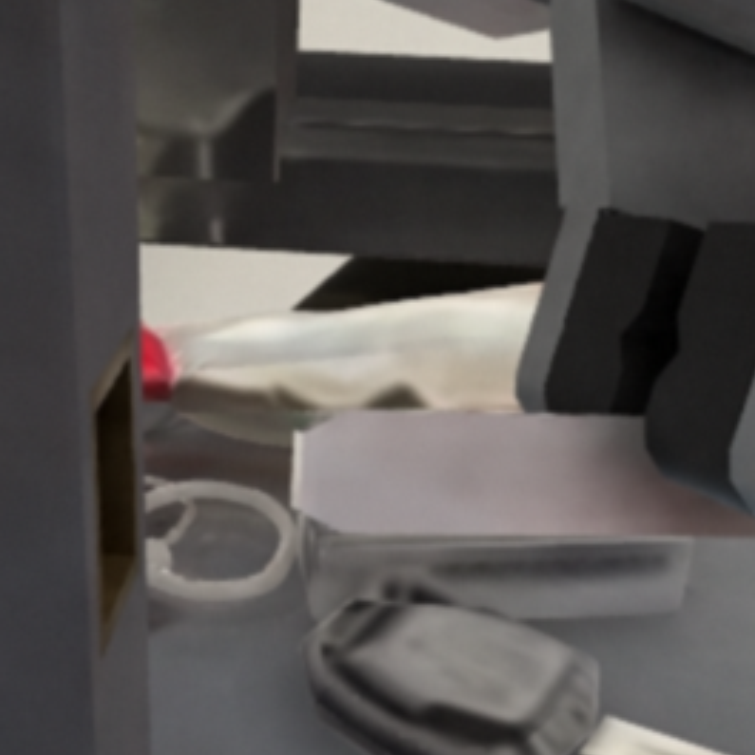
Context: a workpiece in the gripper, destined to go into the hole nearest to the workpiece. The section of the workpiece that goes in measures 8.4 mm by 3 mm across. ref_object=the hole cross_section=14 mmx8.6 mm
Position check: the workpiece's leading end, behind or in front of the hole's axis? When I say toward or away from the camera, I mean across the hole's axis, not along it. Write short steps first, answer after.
Leading end at (296, 470), hole at (117, 491)
Gap along the axis ≈ 10.1 mm
Pushed straight in, it lands at (142, 458)
Its miss has a component of 22.9 px away from the viewer
Scale that way ≈ 3.3 px/mm
Offset = 22.9 / 3.3 = 6.9 mm
Answer: behind
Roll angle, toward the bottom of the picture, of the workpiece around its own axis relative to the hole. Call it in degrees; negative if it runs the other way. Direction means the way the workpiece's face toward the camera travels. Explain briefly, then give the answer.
Across its leading end, its midline runs from (294, 519) to (299, 419)
Matched to the hole, that would run from (288, 514) to (304, 424)
So it's rolled about 21° toward the top of the picture
Answer: -21
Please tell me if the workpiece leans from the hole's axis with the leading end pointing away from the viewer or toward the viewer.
toward
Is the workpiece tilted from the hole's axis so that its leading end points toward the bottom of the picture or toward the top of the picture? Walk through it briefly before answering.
Leading end at (296, 470)
20 mm back along its center line: (568, 474)
If it were straight, that would be at (610, 493)
The difference has a component of 18.2 px toward the top of the picture
At about 15.03 px/mm, that's 18.2 / 15.03 = 1.2 mm
Its tail end leans asin(1.2 / 20) = 3° that way, so its leading end points toward the bottom of the picture
Answer: down
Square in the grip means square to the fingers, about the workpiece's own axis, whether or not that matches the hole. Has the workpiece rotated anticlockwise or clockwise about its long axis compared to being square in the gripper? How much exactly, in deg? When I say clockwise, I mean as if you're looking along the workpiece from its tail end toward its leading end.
clockwise, 7 degrees
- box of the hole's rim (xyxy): [95, 355, 135, 629]
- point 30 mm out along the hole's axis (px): (628, 531)
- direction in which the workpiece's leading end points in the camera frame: [-0.95, -0.01, -0.32]
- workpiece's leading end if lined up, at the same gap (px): (285, 504)
